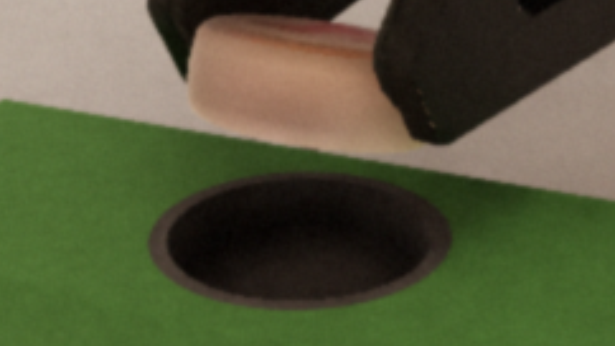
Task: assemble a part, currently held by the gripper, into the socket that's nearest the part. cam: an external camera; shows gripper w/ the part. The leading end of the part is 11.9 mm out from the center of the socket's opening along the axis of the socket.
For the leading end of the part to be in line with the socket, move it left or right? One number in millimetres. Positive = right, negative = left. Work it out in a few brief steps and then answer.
Lower end at (307, 128), socket at (297, 236)
Gap along the axis ≈ 11.9 mm
Pushed straight in, it lands at (308, 229)
Its miss has a component of 10.8 px right
Scale that way ≈ 9.32 px/mm
Offset = 10.8 / 9.32 = 1.2 mm
Final answer: -1.2
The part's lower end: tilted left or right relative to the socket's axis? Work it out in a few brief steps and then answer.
Lower end at (307, 128)
10 mm back along its center line: (324, 33)
If it were straight, that would be at (307, 38)
The difference has a component of 17.0 px right
At about 9.85 px/mm, that's 17.0 / 9.85 = 1.7 mm
Its tail end leans asin(1.7 / 10) = 10° that way, so its lower end points left
Final answer: Left
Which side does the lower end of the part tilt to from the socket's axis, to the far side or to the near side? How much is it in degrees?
14 deg to the near side
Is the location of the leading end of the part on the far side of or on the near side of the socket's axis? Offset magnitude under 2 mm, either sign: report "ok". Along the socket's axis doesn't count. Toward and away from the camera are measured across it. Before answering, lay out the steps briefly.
Lower end at (307, 128), socket at (297, 236)
Gap along the axis ≈ 11.9 mm
Pushed straight in, it lands at (308, 229)
Its miss has a component of 6.3 px to the far side
Scale that way ≈ 4.23 px/mm
Offset = 6.3 / 4.23 = 1.5 mm
Final answer: ok
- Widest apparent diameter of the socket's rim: 267 px
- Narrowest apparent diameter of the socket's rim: 122 px
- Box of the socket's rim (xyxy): [166, 178, 432, 300]
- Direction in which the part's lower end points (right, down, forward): [-0.11, 0.94, 0.33]
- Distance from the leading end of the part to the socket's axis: 1.9 mm
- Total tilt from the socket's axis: 17 deg
